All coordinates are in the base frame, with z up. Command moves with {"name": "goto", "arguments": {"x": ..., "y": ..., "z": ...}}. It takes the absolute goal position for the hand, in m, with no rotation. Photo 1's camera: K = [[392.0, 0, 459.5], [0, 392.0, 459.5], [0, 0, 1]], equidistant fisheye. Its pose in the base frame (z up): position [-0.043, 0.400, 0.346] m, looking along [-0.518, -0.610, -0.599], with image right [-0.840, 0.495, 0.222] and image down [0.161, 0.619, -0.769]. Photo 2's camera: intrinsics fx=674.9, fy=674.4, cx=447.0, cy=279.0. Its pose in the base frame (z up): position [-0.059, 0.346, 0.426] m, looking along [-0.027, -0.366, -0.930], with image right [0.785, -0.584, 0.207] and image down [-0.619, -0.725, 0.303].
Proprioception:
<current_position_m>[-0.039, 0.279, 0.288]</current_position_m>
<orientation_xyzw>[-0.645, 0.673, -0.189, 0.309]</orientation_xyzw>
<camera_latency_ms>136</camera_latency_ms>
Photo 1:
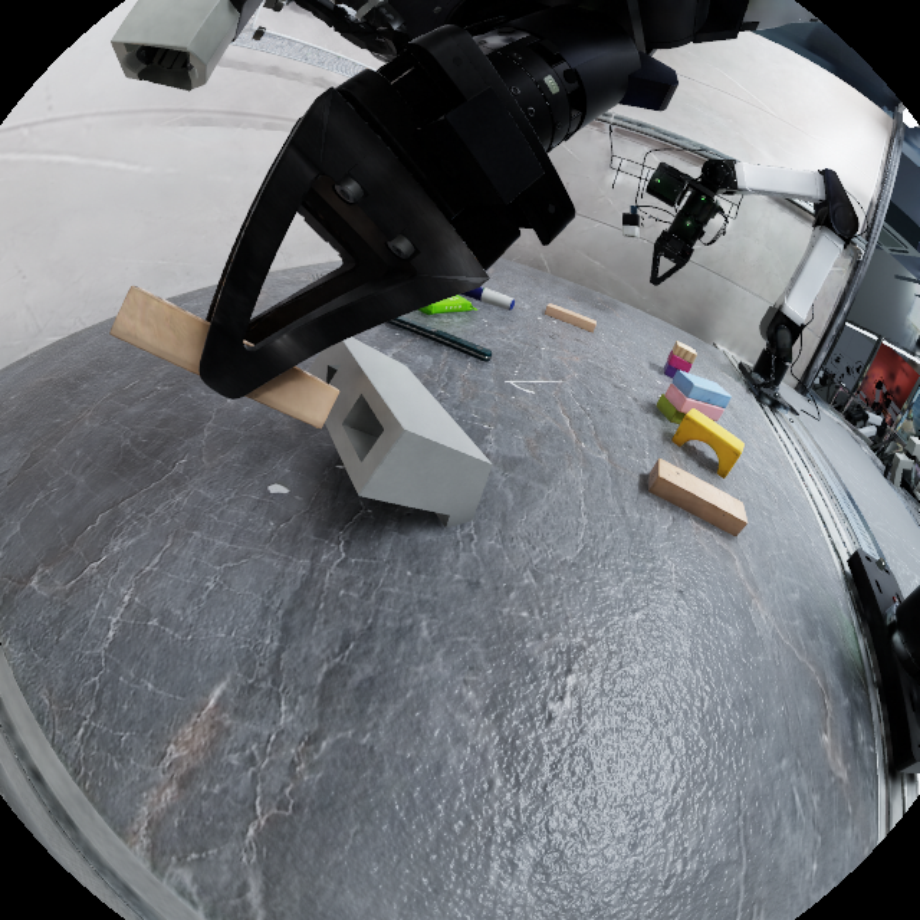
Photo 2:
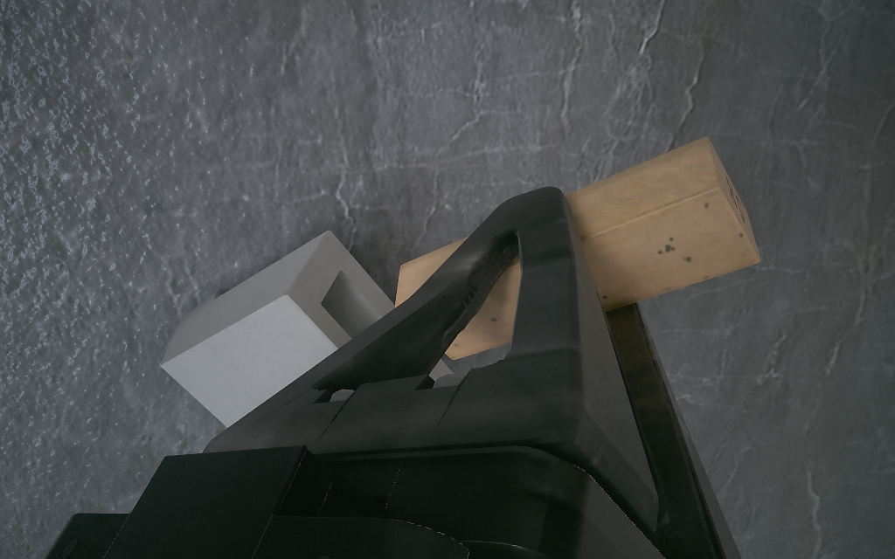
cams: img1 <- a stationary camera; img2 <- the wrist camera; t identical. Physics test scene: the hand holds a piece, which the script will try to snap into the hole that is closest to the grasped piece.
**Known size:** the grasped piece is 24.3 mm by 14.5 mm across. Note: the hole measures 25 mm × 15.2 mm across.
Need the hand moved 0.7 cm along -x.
{"name": "goto", "arguments": {"x": -0.046, "y": 0.279, "z": 0.288}}
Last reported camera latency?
136 ms
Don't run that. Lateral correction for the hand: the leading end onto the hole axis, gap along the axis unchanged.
{"name": "goto", "arguments": {"x": -0.039, "y": 0.285, "z": 0.287}}
